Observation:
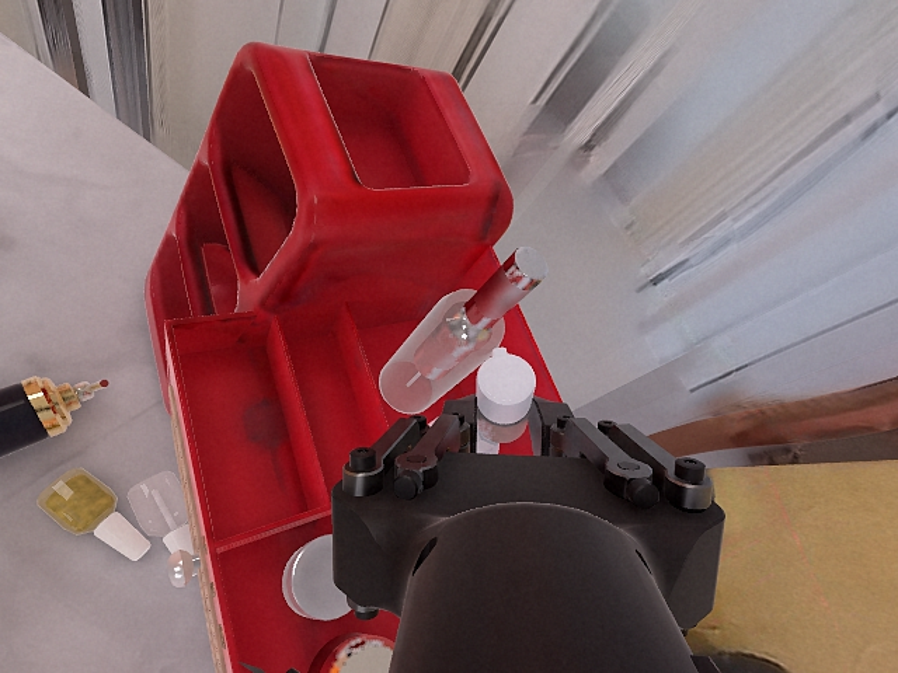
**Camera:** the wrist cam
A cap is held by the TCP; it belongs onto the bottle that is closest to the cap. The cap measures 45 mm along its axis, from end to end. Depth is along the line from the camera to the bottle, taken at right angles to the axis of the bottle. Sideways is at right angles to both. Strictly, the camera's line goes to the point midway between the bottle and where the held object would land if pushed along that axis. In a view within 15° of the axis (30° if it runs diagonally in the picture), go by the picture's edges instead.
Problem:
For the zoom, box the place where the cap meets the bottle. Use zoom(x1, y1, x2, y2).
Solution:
zoom(450, 340, 640, 530)
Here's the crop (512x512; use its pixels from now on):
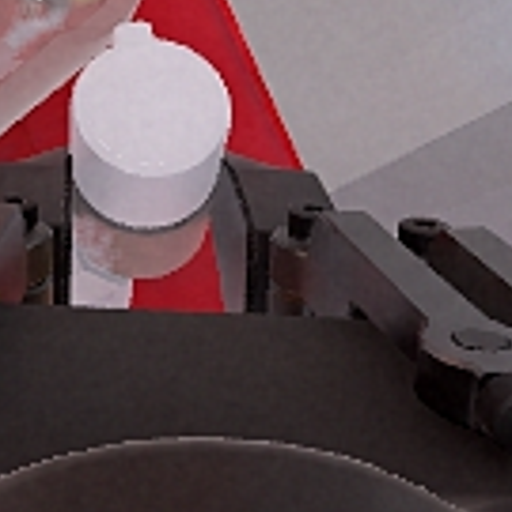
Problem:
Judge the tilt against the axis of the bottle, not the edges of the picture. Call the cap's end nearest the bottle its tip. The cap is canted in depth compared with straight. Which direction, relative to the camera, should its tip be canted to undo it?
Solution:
Toward the camera
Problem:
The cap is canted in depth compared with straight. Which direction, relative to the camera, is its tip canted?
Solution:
Away from the camera
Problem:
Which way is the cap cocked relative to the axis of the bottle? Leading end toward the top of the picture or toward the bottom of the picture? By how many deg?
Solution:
16.4° down
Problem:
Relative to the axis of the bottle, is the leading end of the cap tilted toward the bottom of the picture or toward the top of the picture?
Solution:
Down
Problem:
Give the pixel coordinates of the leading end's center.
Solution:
(137, 213)
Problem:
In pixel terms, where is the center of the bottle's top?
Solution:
(112, 231)
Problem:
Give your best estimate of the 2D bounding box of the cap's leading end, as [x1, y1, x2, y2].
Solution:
[66, 149, 207, 280]
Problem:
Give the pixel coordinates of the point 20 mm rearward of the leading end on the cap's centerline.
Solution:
(142, 169)
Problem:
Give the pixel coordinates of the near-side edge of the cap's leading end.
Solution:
(82, 254)
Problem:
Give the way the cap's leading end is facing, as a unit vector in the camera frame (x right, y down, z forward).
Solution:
[0.04, 0.51, 0.86]
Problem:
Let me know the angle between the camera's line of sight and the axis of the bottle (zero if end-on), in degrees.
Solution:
35.4
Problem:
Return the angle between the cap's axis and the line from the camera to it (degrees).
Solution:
21.3
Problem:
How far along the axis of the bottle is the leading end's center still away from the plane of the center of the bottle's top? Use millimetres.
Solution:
9.3 mm
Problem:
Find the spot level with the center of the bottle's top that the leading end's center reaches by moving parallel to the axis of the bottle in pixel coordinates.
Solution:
(111, 228)
